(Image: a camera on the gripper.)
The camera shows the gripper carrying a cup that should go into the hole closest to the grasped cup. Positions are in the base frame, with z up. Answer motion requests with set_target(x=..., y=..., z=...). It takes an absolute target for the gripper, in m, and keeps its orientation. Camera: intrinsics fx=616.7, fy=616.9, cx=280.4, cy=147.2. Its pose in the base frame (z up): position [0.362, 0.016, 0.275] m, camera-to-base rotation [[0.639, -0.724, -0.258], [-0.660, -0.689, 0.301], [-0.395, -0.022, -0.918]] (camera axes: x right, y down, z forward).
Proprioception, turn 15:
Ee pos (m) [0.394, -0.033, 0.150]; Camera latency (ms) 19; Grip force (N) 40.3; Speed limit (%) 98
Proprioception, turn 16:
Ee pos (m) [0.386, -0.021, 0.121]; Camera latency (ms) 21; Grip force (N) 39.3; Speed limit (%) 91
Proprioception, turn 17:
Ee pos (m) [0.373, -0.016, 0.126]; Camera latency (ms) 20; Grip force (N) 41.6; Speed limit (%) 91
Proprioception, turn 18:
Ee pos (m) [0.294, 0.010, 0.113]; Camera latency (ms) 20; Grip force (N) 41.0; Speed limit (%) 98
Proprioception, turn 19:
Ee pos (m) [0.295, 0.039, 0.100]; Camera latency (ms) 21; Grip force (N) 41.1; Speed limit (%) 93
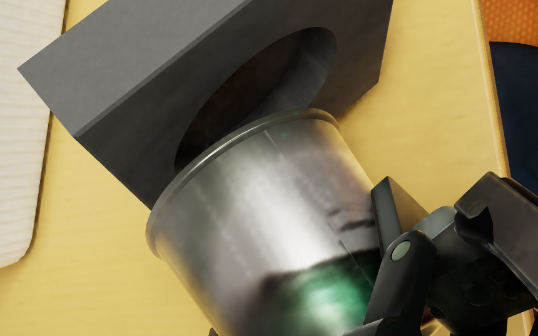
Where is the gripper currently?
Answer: [0.295, 0.039, 0.100]
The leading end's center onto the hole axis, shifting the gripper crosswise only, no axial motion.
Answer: set_target(x=0.312, y=0.039, z=0.088)
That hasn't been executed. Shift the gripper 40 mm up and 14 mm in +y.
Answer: set_target(x=0.295, y=0.053, z=0.140)
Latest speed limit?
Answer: 93%
